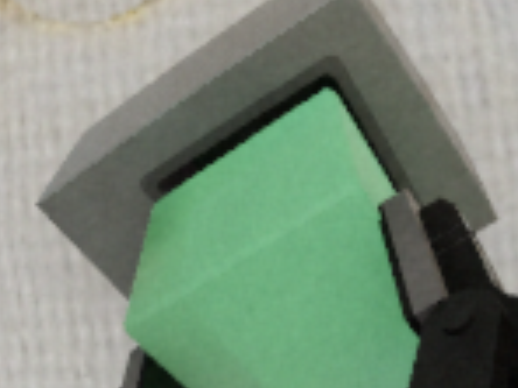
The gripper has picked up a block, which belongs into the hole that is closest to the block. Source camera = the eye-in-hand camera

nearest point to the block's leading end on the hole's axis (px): (294, 219)
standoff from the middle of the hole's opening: 8.6 mm
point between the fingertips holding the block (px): (287, 311)

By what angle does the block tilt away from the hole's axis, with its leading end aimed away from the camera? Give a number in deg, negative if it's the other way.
0.3
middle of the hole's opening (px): (295, 203)
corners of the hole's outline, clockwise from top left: (153, 184), (327, 71), (431, 221), (266, 311)

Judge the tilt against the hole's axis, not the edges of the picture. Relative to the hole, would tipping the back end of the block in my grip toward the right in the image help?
No

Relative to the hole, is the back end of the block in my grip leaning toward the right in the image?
Yes
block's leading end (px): (295, 219)
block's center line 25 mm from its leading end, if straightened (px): (293, 275)
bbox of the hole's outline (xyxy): [153, 71, 431, 311]
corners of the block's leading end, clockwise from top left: (149, 204), (328, 83), (434, 232), (267, 328)
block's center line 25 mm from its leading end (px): (299, 274)

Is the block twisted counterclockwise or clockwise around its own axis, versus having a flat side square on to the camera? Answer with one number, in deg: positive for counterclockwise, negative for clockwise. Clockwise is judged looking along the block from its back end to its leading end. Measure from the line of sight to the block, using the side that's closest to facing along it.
31.7
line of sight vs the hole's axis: 30.2 degrees
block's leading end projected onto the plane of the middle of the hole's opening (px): (295, 202)
